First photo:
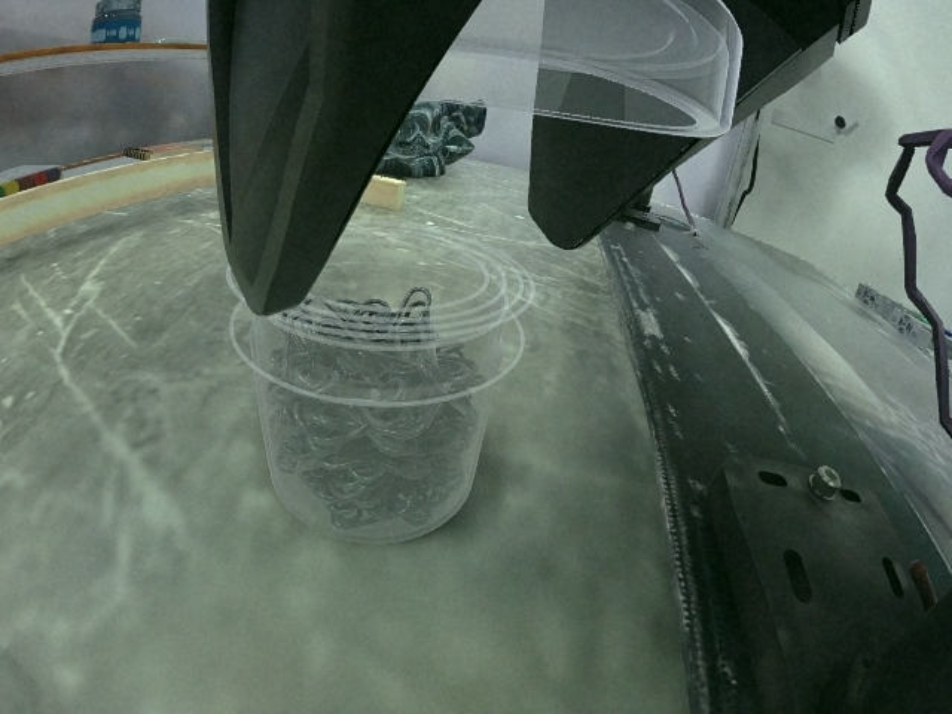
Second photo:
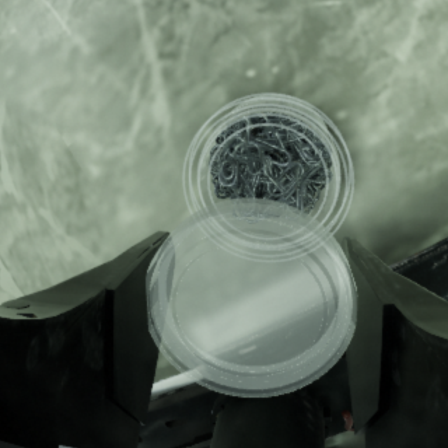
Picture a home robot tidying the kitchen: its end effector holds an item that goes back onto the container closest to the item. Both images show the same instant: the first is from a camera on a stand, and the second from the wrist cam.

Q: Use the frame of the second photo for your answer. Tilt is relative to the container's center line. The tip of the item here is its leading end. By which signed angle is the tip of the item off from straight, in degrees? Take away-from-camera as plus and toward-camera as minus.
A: +4°
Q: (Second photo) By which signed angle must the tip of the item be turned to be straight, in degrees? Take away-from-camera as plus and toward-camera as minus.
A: -4°
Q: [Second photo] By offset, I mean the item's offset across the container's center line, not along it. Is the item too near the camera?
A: No
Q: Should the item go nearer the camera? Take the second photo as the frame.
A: Yes
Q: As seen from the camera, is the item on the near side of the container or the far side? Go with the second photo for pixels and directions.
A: far
